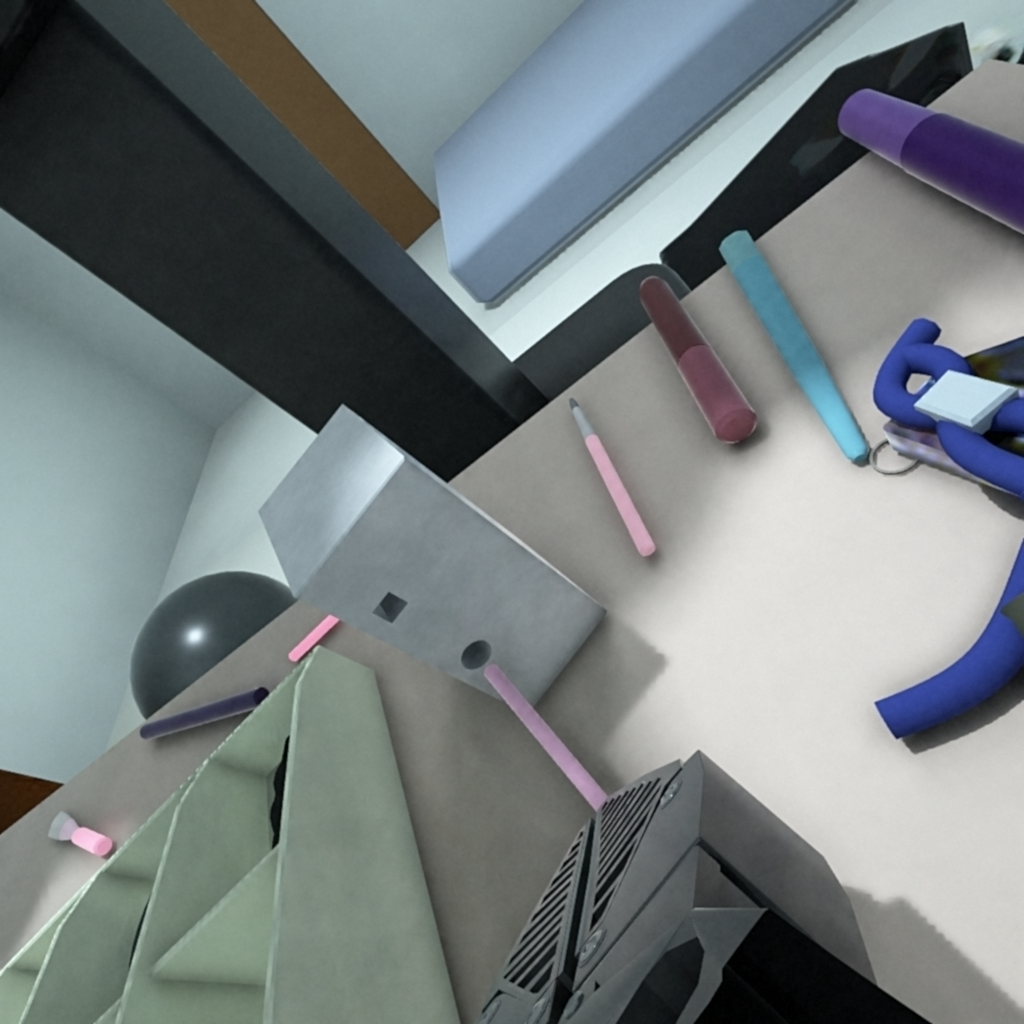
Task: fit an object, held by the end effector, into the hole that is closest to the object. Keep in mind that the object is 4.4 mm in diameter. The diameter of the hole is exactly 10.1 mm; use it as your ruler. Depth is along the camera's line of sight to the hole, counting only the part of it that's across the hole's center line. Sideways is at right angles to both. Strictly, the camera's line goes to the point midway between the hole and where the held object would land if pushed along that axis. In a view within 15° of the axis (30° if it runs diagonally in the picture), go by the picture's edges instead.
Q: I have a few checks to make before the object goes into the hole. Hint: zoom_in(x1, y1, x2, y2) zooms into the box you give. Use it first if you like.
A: zoom_in(450, 600, 590, 740)
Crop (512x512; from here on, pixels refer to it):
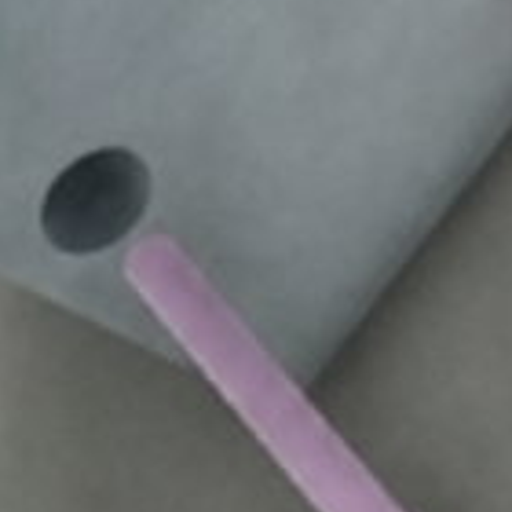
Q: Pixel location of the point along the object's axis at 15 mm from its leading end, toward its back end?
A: (255, 385)
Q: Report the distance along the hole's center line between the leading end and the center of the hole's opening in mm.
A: 7 mm
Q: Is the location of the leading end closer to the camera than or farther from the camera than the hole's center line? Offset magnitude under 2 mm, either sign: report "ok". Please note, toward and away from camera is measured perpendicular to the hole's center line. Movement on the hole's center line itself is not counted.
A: ok
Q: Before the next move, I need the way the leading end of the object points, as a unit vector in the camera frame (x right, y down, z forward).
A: [-0.60, -0.54, 0.59]
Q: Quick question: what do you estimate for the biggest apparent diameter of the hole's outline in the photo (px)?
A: 126
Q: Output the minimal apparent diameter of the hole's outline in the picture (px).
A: 90
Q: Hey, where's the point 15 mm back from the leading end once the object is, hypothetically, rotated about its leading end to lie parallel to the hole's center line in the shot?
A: (231, 362)
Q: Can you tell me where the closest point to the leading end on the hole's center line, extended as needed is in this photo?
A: (133, 247)
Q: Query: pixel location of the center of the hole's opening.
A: (96, 201)
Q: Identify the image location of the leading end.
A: (141, 249)
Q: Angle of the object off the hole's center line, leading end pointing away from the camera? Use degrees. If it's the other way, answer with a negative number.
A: -17
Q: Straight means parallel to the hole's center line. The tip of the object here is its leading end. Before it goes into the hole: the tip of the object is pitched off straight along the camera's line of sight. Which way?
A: Toward the lens
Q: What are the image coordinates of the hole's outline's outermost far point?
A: (124, 236)
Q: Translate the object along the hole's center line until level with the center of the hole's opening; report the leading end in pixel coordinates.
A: (104, 203)
